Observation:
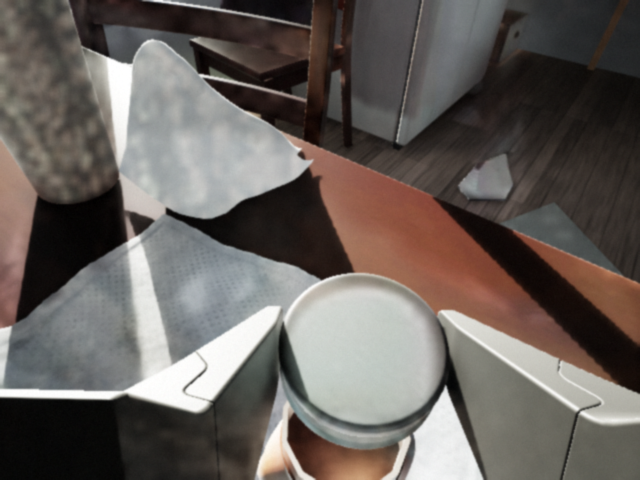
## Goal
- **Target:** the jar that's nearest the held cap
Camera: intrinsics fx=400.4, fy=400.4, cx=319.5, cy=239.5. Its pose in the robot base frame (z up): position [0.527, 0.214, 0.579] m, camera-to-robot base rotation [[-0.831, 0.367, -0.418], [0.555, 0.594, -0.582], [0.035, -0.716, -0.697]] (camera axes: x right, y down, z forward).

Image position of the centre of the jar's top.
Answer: (345, 423)

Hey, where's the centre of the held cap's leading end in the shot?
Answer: (359, 363)

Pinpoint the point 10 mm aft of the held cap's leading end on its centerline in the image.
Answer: (362, 345)

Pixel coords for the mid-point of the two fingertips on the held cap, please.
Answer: (351, 327)

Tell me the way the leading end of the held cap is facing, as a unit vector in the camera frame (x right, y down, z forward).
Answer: [-0.02, 0.65, 0.76]

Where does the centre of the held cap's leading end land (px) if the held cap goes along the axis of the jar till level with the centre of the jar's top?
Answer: (353, 391)

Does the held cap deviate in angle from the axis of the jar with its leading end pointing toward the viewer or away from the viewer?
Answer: Away

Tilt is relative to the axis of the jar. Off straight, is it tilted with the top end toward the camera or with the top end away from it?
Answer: Top toward

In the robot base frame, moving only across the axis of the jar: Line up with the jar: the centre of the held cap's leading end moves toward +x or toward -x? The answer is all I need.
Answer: +x

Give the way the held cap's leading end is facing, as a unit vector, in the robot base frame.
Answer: [-0.06, -0.06, -1.00]

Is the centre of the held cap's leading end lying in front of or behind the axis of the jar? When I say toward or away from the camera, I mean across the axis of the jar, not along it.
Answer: Behind
